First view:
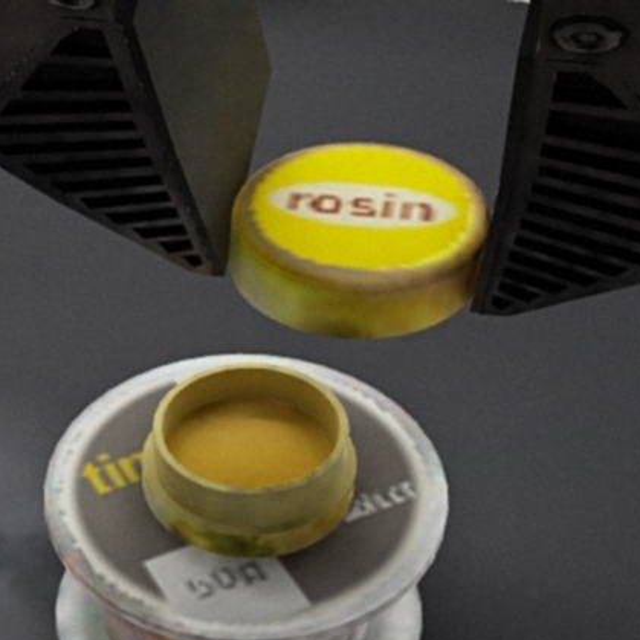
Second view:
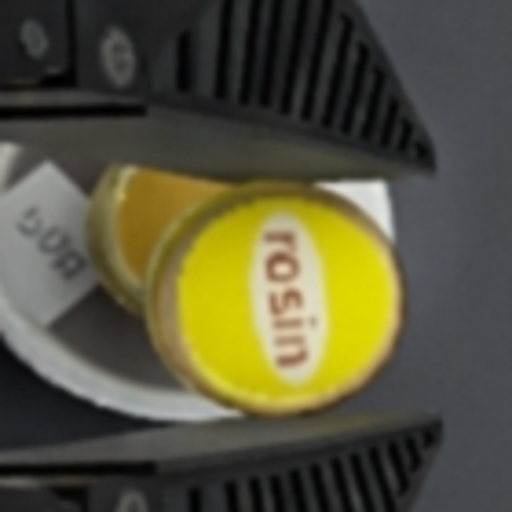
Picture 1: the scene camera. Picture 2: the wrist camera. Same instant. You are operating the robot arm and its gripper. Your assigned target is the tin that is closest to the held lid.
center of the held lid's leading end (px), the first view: (352, 261)
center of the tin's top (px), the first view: (249, 425)
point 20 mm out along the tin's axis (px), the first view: (256, 310)
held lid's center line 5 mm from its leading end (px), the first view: (357, 227)
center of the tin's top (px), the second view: (213, 227)
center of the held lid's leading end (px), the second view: (273, 299)
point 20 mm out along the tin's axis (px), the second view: (239, 217)
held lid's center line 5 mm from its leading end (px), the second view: (282, 299)
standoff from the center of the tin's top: 27.4 mm
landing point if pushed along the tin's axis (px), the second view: (235, 304)
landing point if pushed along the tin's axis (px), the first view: (333, 425)
